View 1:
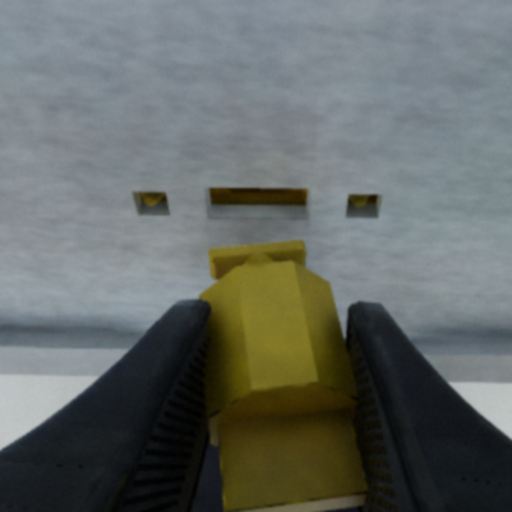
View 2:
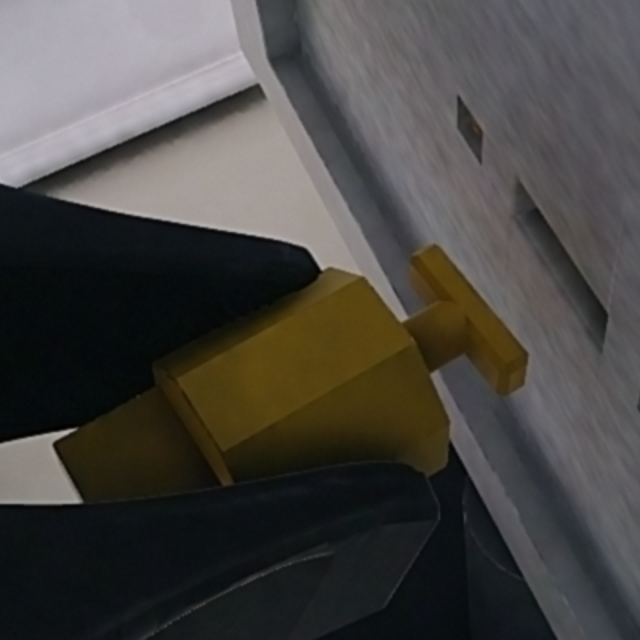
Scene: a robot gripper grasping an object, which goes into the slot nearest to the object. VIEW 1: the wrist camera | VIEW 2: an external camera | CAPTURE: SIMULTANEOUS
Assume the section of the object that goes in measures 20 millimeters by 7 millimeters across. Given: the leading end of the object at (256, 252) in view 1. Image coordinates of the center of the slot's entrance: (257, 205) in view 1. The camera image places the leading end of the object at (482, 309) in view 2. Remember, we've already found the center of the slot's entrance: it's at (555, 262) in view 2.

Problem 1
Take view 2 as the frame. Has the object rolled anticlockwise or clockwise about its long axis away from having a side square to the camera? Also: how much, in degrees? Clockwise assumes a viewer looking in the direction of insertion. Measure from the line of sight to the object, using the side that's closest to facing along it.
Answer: Anticlockwise, 25.1 deg
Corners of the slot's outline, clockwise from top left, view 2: (515, 176), (604, 312), (598, 351), (512, 218)
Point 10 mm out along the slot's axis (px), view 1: (255, 240)
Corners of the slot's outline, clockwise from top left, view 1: (205, 189), (307, 191), (306, 219), (209, 218)
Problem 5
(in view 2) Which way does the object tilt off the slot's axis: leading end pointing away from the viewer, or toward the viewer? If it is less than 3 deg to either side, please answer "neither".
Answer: Away
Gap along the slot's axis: 0.99 cm
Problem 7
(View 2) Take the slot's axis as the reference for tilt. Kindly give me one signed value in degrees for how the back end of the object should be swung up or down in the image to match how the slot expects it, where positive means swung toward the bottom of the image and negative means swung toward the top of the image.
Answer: -7.3°
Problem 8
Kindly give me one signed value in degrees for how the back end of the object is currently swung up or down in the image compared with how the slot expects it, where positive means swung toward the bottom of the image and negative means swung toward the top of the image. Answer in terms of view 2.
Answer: +7.3°
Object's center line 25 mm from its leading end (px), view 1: (272, 354)
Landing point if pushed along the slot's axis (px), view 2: (554, 280)
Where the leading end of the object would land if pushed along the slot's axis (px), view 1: (258, 217)
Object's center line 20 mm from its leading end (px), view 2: (343, 389)
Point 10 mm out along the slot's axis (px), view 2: (481, 292)
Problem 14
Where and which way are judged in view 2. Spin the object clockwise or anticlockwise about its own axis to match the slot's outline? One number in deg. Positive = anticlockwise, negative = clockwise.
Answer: 1.2
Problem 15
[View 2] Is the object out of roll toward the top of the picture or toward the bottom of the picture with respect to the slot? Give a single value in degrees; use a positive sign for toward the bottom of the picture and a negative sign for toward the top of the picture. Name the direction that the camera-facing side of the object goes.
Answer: 1.2
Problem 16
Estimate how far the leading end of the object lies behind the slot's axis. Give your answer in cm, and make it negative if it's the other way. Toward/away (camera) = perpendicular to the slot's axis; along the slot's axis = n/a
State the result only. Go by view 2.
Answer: 0.33
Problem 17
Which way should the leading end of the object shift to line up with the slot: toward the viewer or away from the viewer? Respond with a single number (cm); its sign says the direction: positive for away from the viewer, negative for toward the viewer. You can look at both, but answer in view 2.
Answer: -0.33
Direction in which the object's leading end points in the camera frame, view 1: [-0.14, -0.75, 0.64]
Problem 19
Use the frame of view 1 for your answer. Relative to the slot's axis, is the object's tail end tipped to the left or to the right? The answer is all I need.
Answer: Right
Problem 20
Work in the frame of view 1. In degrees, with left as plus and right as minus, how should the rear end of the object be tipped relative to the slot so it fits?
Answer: +9.0°
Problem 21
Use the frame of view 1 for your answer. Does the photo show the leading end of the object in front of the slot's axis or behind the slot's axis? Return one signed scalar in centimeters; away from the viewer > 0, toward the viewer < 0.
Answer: 0.38
